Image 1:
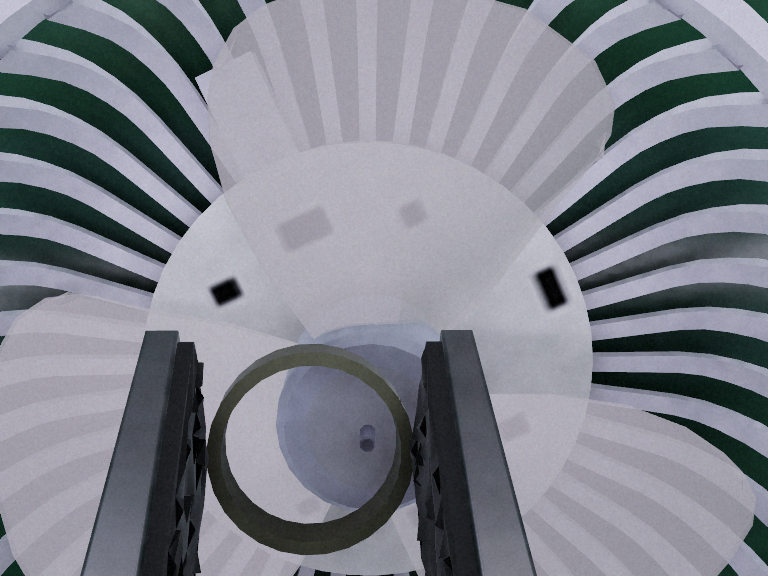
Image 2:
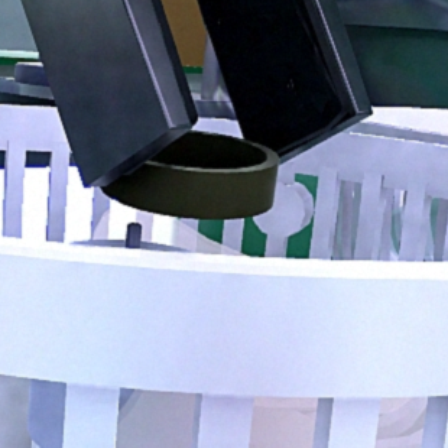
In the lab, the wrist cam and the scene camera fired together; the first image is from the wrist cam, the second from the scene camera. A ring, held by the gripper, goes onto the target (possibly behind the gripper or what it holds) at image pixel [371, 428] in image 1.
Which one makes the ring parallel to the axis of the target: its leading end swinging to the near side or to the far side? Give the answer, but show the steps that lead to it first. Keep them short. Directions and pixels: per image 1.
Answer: Leading end at [311, 440]
10 mm back along its center line: [311, 460]
If it were straight, that would be at [306, 467]
The difference has a component of 7.9 px to the near side
At about 6.99 px/mm, that's 7.9 / 6.99 = 1.1 mm
Its rear end leans asin(1.1 / 10) = 6° that way, so its leading end points to the far side
Final answer: near side
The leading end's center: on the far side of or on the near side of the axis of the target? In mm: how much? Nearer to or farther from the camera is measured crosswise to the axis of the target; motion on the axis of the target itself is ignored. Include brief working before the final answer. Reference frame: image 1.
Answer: Image 1: leading end at [311, 440], target at [371, 428]
Image 2: leading end at [186, 192], target at [131, 258]
Let g be the gap along the axis, d the offset away from image 1's camera, and s the offset to the right in image 1
s ≈ -8.9 mm
In image 1 it looks 1.8 mm out along the axis: 0.35 g + 0.93 d + 0.08 s = 1.8
In image 2 it looks 11.5 mm out along the axis: 0.97 g + 0.19 d - 0.12 s = 11.5
Solving: g = 11.0 mm, d = -1.5 mm
Final answer: near side, 1.5 mm
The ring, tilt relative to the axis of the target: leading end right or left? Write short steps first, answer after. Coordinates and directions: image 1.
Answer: Leading end at [311, 440]
10 mm back along its center line: [311, 460]
If it were straight, that would be at [306, 467]
The difference has a component of 4.2 px right
At about 7.44 px/mm, that's 4.2 / 7.44 = 0.6 mm
Its rear end leans asin(0.6 / 10) = 3° that way, so its leading end points left
Final answer: left
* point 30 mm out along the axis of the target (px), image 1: [371, 511]
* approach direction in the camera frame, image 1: [-0.01, -0.20, 0.98]
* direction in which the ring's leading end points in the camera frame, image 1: [-0.08, -0.09, 0.99]
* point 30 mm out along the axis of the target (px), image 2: [145, 72]
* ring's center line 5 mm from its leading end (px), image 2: [189, 162]
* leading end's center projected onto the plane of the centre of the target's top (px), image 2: [180, 256]
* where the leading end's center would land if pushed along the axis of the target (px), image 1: [315, 415]
